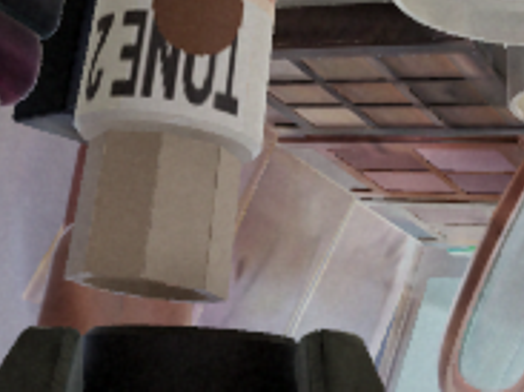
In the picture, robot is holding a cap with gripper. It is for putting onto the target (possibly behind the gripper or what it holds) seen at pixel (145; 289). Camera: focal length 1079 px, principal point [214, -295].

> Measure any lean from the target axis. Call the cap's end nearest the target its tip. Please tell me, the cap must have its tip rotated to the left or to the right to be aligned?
To the right.
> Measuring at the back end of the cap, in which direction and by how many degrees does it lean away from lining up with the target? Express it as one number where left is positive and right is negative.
-5°
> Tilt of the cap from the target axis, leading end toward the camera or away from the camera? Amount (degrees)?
Toward, 1 degree
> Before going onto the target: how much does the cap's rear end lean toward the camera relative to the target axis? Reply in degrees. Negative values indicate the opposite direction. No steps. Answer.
-1
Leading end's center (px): [192, 334]
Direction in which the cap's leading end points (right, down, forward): [0.04, -0.83, 0.56]
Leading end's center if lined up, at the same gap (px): [139, 328]
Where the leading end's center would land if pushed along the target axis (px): [197, 294]
